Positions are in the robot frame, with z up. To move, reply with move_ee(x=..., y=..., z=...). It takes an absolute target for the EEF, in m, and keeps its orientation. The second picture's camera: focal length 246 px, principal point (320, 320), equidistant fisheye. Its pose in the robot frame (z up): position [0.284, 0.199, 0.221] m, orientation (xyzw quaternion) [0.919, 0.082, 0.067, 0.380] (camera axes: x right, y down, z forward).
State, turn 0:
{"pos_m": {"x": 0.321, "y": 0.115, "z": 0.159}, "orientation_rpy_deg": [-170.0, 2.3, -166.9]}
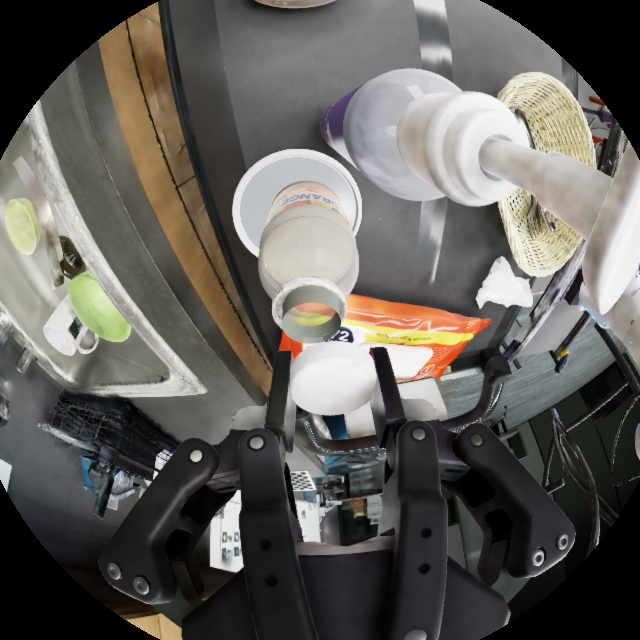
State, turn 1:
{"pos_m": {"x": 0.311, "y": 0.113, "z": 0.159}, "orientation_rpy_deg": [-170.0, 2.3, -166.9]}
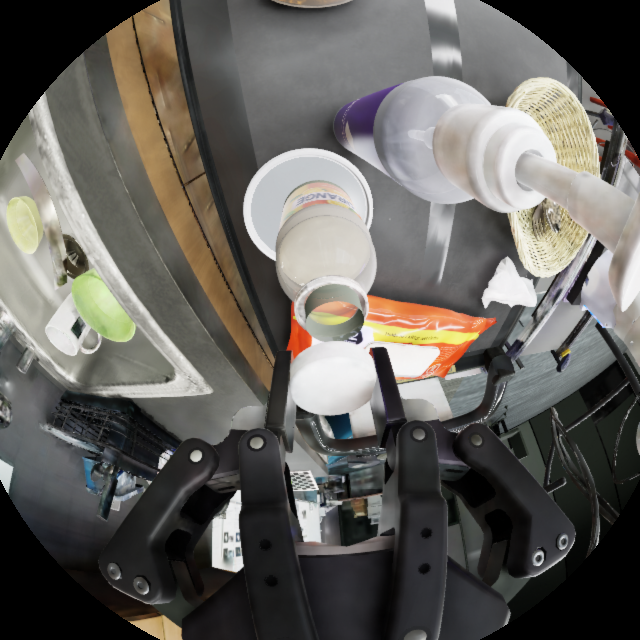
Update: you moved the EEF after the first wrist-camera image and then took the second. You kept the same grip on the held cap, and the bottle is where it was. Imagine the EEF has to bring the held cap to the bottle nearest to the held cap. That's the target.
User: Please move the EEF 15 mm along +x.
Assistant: move_ee(x=0.326, y=0.113, z=0.159)
